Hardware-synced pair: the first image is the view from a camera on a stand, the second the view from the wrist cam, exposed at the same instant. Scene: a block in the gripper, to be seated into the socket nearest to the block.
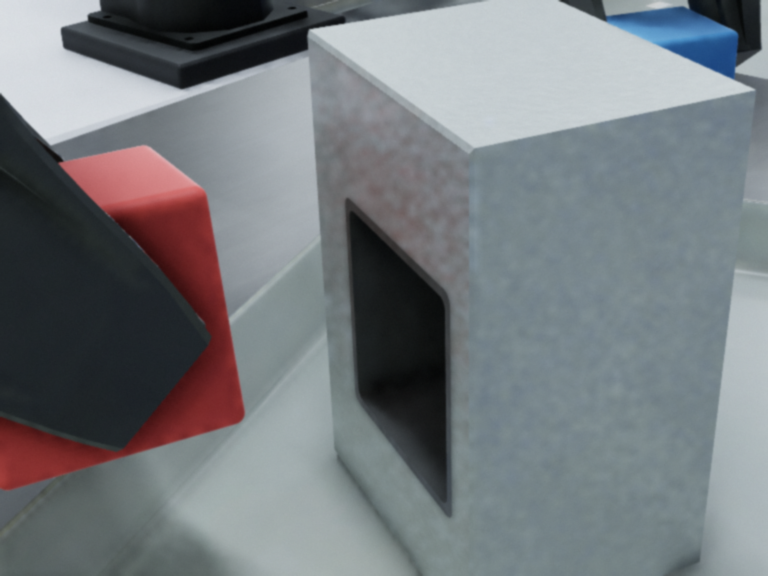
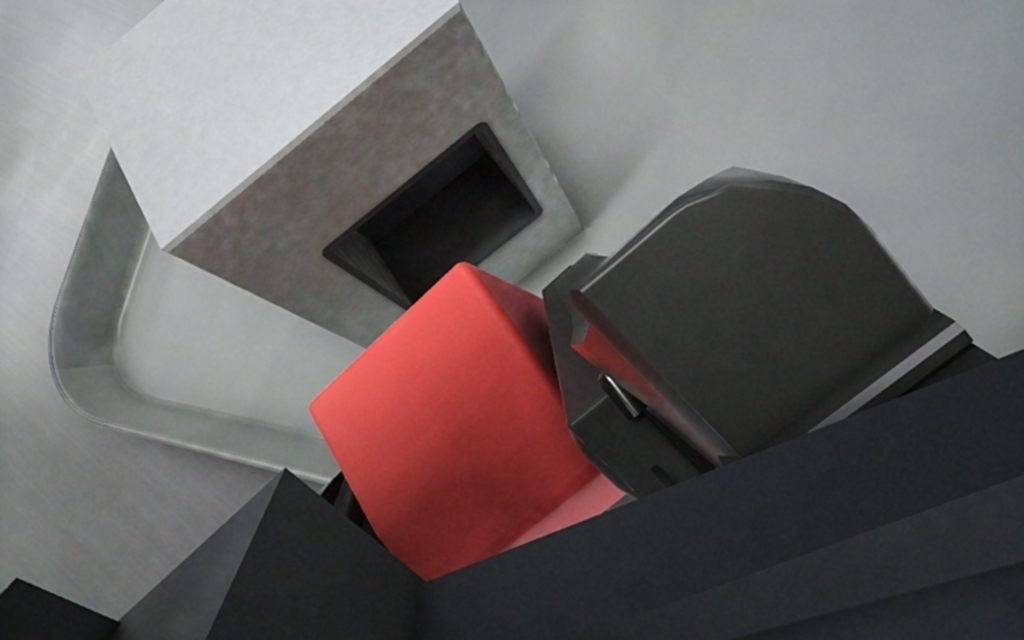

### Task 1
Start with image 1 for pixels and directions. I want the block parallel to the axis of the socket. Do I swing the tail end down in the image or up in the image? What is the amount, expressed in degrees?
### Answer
Up, 1.0°
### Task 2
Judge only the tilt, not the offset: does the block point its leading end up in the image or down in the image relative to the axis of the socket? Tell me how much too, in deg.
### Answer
Up, 1.0°
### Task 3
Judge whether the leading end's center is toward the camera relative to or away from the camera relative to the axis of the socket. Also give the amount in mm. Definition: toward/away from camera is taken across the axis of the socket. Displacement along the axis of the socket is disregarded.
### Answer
Away, 1.3 mm
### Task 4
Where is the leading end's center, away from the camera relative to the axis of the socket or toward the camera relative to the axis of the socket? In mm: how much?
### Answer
Away, 1.3 mm
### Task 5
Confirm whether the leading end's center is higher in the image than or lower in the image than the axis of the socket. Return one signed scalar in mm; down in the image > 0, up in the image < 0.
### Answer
-19.9
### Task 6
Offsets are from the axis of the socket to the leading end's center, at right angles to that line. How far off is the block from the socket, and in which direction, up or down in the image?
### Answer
19.9 mm up
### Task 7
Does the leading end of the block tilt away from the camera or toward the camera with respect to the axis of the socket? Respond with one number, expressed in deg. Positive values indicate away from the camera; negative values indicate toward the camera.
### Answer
-0.5
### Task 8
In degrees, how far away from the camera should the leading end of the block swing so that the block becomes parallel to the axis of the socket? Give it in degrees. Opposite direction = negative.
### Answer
0.5
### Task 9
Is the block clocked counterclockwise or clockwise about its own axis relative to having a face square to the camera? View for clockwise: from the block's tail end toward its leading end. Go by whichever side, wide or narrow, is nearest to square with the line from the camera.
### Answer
Clockwise
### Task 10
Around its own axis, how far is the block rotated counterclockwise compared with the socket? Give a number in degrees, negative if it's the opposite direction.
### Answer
9.4
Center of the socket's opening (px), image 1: [396, 353]
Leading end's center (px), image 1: [197, 276]
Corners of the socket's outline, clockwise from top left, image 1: [348, 207], [444, 300], [447, 507], [358, 395]
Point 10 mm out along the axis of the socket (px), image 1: [341, 368]
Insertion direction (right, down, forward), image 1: [0.91, -0.22, 0.34]
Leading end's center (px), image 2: [440, 347]
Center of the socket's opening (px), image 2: [444, 230]
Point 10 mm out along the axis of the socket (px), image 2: [468, 263]
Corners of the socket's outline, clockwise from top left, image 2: [330, 250], [480, 129], [536, 213], [416, 309]
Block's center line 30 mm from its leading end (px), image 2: [534, 489]
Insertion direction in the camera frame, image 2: [-0.54, -0.74, 0.40]
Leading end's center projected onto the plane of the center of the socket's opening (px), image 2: [365, 234]
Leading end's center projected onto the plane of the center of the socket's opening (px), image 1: [365, 238]
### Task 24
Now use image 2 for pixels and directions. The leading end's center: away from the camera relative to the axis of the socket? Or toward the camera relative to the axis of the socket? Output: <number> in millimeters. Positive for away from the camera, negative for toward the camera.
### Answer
-14.6
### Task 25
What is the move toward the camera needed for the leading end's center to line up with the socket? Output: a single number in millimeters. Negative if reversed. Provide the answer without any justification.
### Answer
-14.6
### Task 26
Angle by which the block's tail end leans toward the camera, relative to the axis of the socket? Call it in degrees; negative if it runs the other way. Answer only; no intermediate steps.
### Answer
-1.1
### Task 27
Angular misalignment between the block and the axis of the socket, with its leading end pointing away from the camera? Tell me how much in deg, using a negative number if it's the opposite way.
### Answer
-1.1
